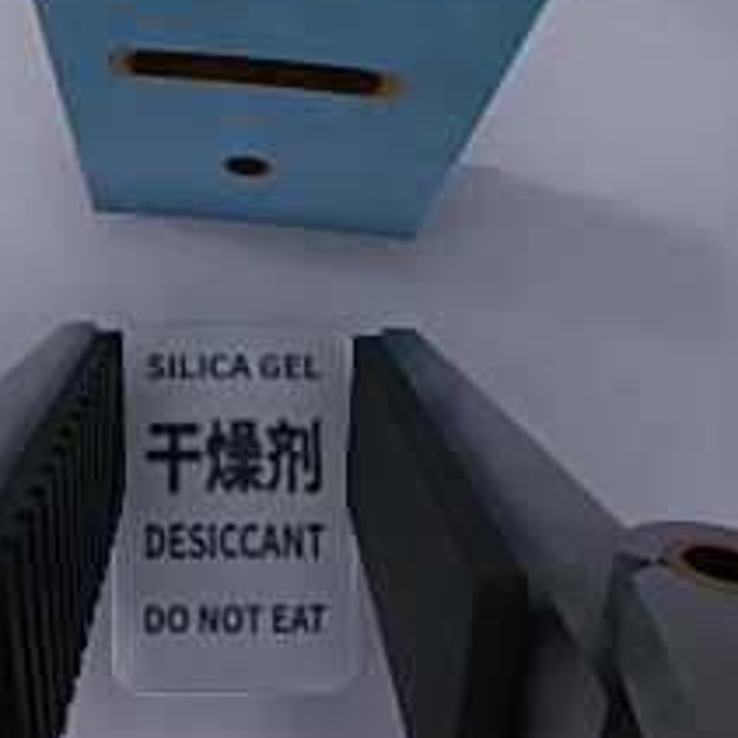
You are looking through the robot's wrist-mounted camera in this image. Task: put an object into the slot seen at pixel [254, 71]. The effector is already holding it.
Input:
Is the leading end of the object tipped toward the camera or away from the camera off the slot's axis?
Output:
away

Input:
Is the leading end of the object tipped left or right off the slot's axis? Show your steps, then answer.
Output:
Leading end at (233, 322)
30 mm back along its center line: (234, 564)
If it were straight, that would be at (211, 564)
The difference has a component of 22.7 px right
At about 8.46 px/mm, that's 22.7 / 8.46 = 2.7 mm
Its tail end leans asin(2.7 / 30) = 5° that way, so its leading end points left
=> left

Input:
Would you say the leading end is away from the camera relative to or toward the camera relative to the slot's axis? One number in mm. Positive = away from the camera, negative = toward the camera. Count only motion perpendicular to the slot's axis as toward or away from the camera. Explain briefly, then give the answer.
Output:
Leading end at (233, 322), slot at (254, 71)
Gap along the axis ≈ 26.0 mm
Pushed straight in, it lands at (251, 136)
Its miss has a component of 64.5 px away from the camera
Scale that way ≈ 3.84 px/mm
Offset = 64.5 / 3.84 = 16.8 mm
=> +16.8
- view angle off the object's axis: 69°
